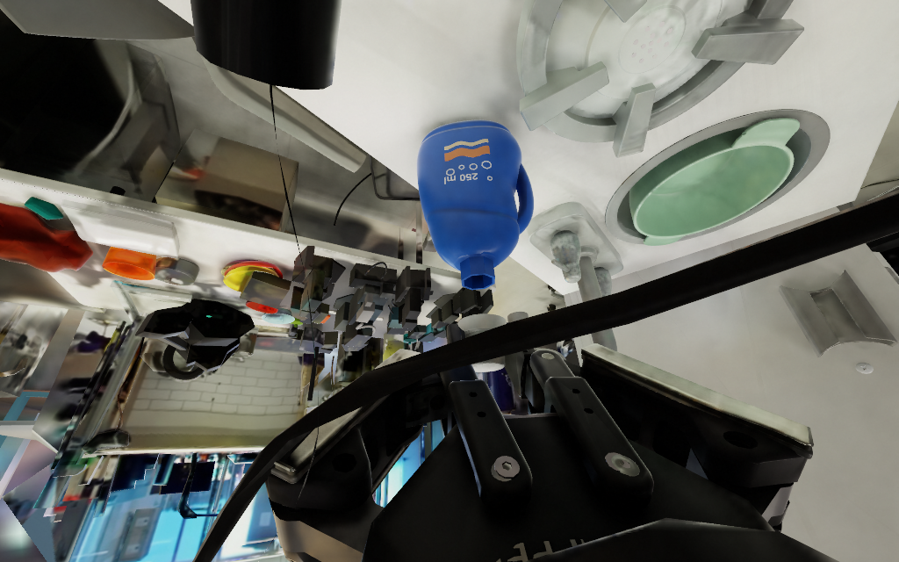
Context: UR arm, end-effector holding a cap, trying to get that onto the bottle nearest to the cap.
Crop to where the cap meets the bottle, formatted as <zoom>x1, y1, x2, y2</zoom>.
<zoom>390, 230, 560, 400</zoom>
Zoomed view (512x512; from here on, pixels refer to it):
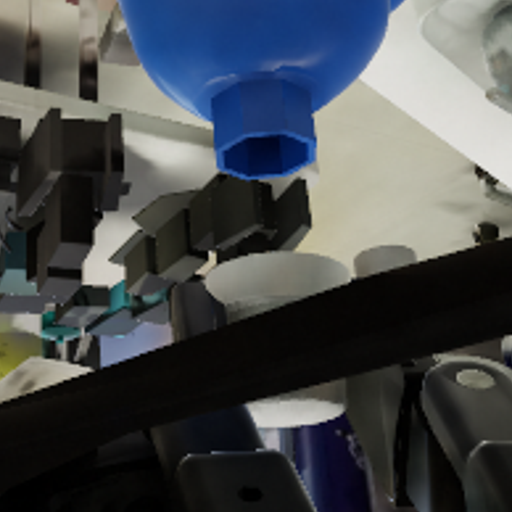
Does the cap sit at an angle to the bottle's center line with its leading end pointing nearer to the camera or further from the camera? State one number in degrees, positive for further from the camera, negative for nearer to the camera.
0
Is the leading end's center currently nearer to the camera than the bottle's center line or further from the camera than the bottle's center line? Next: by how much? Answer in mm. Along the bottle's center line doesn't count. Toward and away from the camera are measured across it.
2.3 mm nearer
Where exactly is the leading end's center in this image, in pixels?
(276, 276)
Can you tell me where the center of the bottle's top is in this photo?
(265, 156)
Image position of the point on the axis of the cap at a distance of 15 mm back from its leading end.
(284, 362)
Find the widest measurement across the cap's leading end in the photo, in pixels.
145
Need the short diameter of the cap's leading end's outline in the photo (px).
51
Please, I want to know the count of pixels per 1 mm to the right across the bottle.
5.4
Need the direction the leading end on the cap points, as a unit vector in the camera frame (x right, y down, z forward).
[-0.04, -0.88, 0.47]
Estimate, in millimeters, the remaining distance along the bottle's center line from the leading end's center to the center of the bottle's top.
24.7 mm
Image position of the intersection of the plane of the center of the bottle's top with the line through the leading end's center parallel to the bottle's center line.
(263, 150)
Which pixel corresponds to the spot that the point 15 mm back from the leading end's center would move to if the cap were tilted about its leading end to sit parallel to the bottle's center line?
(285, 362)
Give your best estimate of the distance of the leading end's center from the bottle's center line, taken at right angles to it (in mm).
2.3
